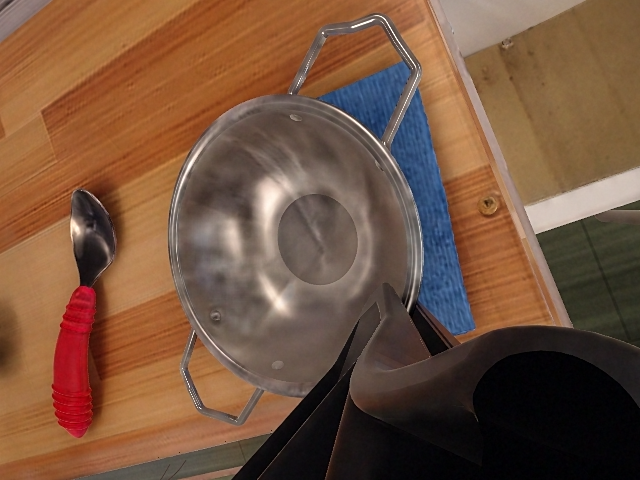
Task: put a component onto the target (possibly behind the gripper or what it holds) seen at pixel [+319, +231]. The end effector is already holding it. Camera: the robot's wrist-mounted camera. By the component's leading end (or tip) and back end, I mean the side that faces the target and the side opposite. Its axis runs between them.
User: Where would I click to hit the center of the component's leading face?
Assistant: [316, 239]

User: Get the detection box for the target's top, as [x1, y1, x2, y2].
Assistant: [187, 56, 483, 373]

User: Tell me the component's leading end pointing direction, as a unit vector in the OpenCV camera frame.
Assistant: [0.48, -0.11, 0.87]

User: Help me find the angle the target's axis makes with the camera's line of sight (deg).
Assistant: 19.8

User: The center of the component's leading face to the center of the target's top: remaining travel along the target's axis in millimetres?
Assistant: 13.5 mm

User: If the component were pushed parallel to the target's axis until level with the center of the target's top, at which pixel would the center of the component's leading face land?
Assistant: [327, 237]

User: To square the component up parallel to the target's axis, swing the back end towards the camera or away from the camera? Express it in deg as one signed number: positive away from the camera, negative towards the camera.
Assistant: -9.3

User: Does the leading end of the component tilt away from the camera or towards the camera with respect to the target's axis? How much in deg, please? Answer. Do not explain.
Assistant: 9.3° towards

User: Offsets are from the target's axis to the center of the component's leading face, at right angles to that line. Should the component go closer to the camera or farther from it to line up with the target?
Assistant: Farther

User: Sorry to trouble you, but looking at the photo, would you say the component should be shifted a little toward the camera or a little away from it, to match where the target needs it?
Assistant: away

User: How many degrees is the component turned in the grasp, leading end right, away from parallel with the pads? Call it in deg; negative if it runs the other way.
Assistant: +25.8
